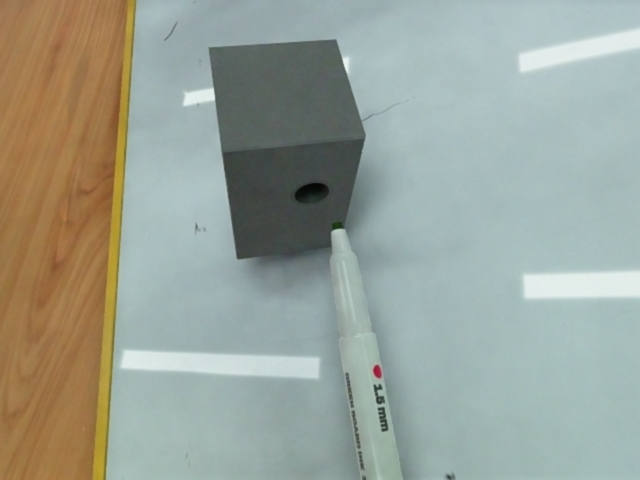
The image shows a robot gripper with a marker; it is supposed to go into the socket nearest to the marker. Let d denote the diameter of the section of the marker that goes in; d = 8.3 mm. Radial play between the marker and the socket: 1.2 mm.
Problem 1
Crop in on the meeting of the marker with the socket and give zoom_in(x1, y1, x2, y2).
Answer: zoom_in(230, 130, 420, 320)
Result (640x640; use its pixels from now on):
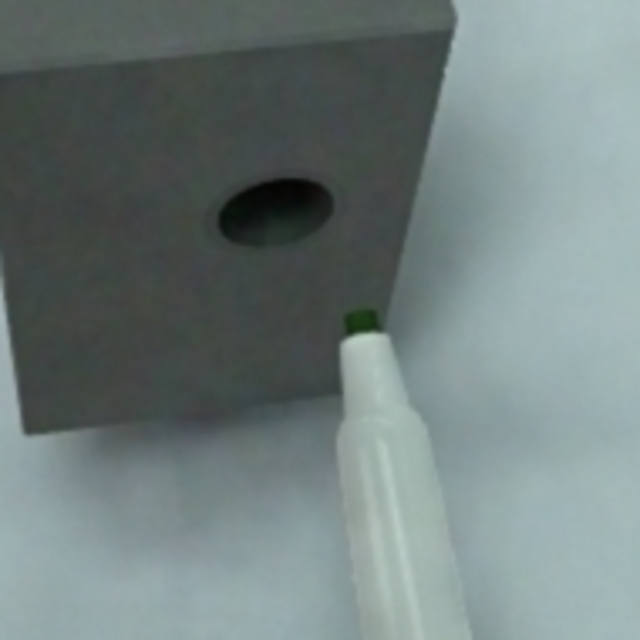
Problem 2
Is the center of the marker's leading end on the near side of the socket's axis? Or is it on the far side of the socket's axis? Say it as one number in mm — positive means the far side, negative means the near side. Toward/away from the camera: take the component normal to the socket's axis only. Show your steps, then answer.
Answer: Leading end at [360, 316], socket at [276, 213]
Gap along the axis ≈ 13.5 mm
Pushed straight in, it lands at [328, 187]
Its miss has a component of 13.3 px to the near side
Scale that way ≈ 6.23 px/mm
Offset = 13.3 / 6.23 = 2.1 mm
Answer: -2.1
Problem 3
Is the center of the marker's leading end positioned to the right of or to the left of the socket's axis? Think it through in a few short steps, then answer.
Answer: Leading end at [360, 316], socket at [276, 213]
Gap along the axis ≈ 13.5 mm
Pushed straight in, it lands at [328, 187]
Its miss has a component of 57.3 px right
Scale that way ≈ 11.16 px/mm
Offset = 57.3 / 11.16 = 5.1 mm
Answer: right
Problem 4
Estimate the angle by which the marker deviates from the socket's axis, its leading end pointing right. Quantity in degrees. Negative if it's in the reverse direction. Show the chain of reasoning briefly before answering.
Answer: Leading end at [360, 316]
20 mm back along its center line: [399, 541]
If it were straight, that would be at [412, 528]
The difference has a component of 14.6 px left
At about 12.46 px/mm, that's 14.6 / 12.46 = 1.2 mm
Its tail end leans asin(1.2 / 20) = 3° that way, so its leading end points right
Answer: 3
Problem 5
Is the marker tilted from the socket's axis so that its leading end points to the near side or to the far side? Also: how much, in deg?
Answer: 7° to the near side
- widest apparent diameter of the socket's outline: 119 px
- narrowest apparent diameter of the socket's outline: 66 px
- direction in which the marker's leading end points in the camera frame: [-0.15, -0.92, 0.35]
